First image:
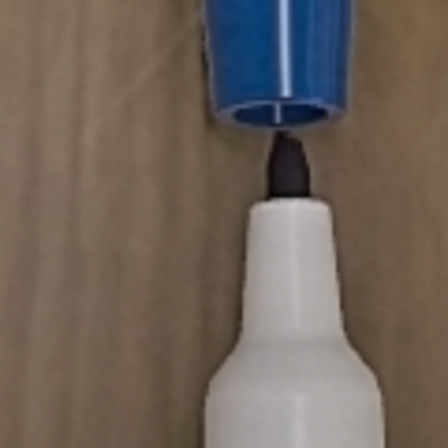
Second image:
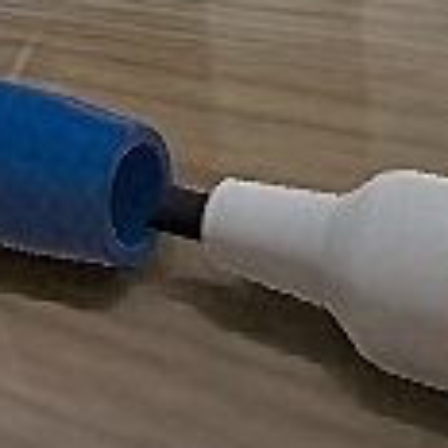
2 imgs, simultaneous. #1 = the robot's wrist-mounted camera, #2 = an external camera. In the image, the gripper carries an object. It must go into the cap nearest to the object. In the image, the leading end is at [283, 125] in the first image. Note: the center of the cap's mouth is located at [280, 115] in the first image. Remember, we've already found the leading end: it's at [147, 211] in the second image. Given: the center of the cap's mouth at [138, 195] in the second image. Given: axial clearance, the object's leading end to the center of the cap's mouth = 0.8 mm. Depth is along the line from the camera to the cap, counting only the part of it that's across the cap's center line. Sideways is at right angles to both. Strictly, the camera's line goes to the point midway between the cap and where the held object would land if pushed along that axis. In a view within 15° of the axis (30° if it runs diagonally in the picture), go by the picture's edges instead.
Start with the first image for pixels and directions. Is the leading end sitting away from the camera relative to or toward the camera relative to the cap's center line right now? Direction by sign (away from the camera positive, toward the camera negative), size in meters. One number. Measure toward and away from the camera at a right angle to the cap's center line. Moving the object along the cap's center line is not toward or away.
0.0018
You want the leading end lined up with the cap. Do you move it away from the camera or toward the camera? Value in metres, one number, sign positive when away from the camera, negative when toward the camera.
-0.0018
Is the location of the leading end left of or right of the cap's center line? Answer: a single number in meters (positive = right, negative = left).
0.0003
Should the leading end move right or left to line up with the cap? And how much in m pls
0.0003 m left
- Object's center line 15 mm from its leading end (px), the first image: [285, 269]
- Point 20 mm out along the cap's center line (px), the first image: [283, 312]
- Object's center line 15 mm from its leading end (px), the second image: [276, 246]
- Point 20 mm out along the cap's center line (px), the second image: [314, 240]
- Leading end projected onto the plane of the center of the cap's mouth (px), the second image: [141, 209]
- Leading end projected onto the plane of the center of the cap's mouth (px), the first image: [283, 118]
